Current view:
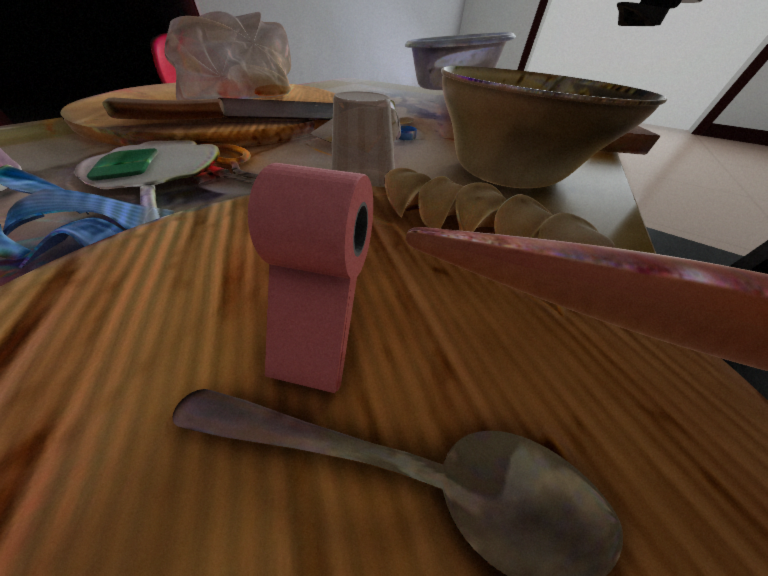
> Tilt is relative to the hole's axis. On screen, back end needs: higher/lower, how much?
Higher, 5°
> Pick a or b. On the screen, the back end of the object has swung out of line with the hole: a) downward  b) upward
a
